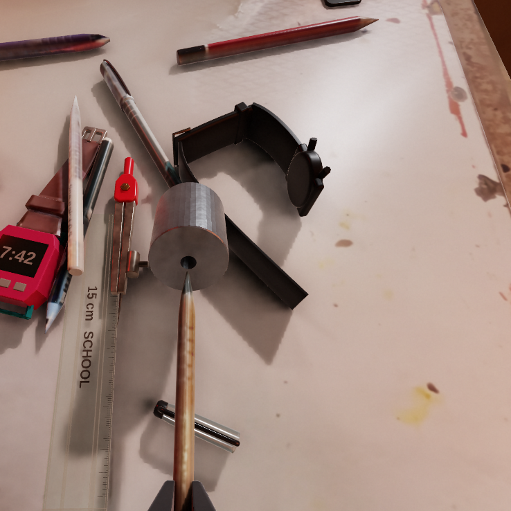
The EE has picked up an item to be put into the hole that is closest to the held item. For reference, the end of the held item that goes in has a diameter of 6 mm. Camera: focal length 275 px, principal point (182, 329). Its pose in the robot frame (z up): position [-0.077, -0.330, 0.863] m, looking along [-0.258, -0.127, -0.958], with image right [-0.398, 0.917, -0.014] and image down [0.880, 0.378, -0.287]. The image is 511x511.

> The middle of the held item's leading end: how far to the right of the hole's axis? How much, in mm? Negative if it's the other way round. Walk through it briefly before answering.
Leading end at (187, 271), hole at (188, 262)
Gap along the axis ≈ 2.8 mm
Pushed straight in, it lands at (187, 267)
Its miss has a component of 0.4 px left
Scale that way ≈ 2.22 px/mm
Offset = 0.4 / 2.22 = 0.2 mm
Answer: -0.2
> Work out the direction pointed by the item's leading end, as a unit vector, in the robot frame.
[-0.93, -0.37, -0.03]
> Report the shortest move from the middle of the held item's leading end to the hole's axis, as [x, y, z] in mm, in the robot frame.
[-1.0, -0.2, 2.7]
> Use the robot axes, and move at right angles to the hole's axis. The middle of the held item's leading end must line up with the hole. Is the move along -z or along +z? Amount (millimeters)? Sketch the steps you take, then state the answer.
Move right ≈ 0.2 mm, along [-0.37, 0.93, -0.01]
Move to the far side ≈ -2.9 mm, along [0.33, 0.12, -0.94]
z: 0.2 × -0.01 + -2.9 × -0.94 = 2.7 mm
Answer: 2.7 mm +z
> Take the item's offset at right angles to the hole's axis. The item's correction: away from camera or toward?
Toward the camera.
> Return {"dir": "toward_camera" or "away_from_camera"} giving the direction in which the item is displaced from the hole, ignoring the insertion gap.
{"dir": "away_from_camera"}
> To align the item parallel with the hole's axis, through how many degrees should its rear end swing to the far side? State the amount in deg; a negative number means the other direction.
-19
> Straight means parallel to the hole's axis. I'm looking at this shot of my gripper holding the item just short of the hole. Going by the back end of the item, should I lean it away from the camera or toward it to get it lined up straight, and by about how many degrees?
Toward the camera, 19°
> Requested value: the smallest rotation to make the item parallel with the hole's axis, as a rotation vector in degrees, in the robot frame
[7, -17, 0]
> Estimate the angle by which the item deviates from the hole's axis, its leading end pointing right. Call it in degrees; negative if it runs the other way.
-1
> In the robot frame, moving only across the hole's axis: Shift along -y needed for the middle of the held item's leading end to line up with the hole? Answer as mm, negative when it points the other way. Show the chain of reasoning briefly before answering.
Move right ≈ 0.2 mm, along [-0.37, 0.93, -0.01]
Move to the far side ≈ -2.9 mm, along [0.33, 0.12, -0.94]
y: 0.2 × 0.93 + -2.9 × 0.12 = -0.2 mm
Answer: 0.2
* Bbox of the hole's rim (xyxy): [180, 256, 196, 268]
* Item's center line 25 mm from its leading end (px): (186, 324)
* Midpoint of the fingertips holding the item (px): (183, 495)
